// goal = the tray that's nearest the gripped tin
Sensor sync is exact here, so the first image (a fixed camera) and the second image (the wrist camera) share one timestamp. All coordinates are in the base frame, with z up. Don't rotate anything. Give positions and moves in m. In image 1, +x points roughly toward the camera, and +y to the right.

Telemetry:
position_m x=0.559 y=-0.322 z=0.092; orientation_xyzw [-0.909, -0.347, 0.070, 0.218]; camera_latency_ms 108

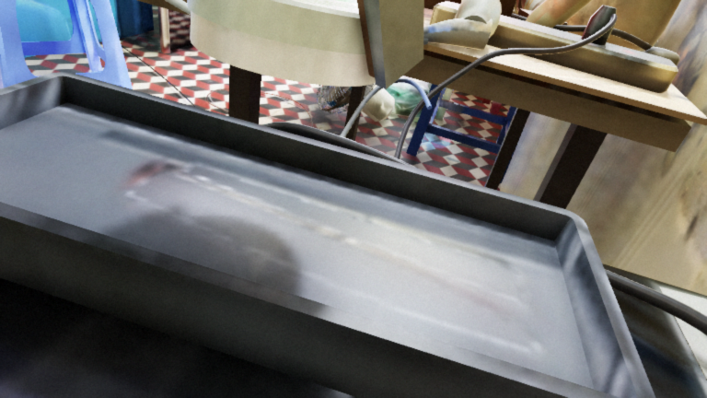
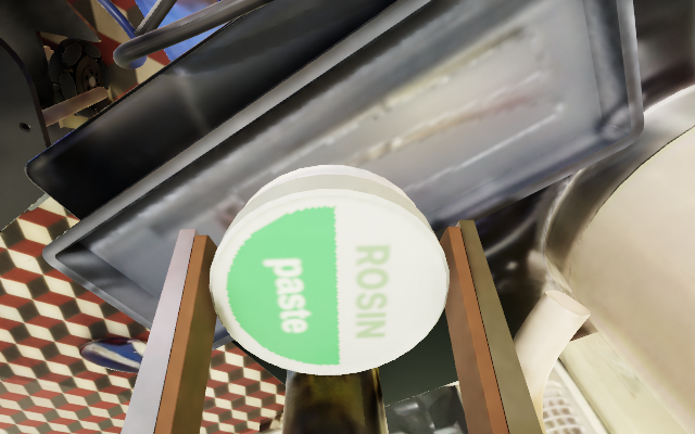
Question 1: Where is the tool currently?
x=0.559 y=-0.322 z=0.092
